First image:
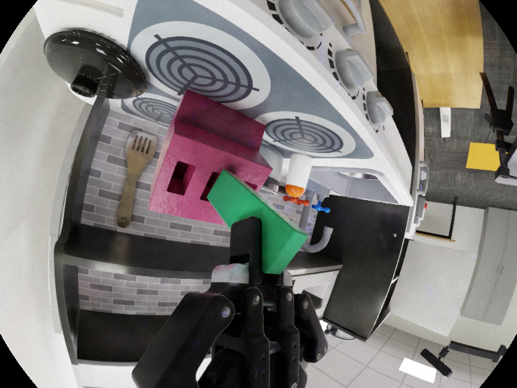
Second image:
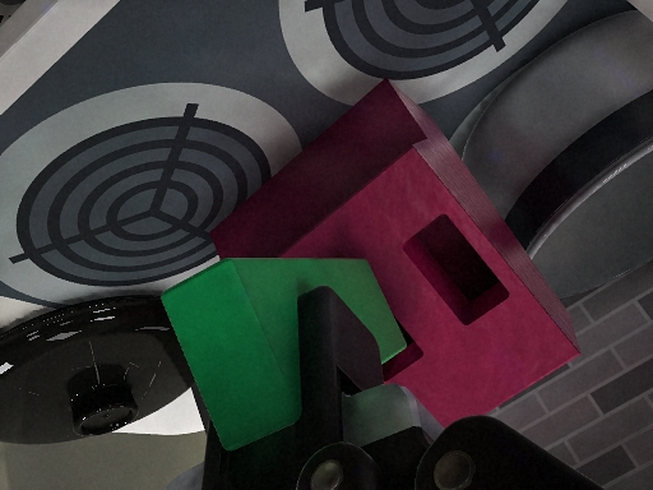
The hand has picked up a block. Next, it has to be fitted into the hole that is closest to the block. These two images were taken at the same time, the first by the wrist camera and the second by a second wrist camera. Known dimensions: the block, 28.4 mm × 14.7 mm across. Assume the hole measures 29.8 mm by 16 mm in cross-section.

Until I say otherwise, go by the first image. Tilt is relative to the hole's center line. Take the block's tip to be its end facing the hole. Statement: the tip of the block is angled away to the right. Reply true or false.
false

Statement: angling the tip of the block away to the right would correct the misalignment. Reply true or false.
true

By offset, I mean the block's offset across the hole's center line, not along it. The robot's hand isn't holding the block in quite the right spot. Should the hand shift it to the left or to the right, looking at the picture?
It should shift it to the left.

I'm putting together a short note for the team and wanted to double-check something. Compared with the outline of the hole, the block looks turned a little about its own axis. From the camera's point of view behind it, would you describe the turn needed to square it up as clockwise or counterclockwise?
Counterclockwise

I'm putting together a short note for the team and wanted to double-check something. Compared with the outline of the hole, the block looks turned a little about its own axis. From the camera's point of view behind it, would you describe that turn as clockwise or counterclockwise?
Clockwise

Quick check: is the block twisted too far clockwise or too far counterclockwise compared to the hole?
clockwise

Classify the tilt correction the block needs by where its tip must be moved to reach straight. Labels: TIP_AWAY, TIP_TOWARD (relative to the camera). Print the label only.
TIP_TOWARD

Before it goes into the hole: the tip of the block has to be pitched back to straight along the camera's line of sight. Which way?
Toward the lens

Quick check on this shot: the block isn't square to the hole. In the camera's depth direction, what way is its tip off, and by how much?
Away from the camera, 5°

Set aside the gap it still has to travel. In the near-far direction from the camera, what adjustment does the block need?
Move it farther from the camera.

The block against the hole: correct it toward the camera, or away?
away

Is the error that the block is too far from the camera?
No
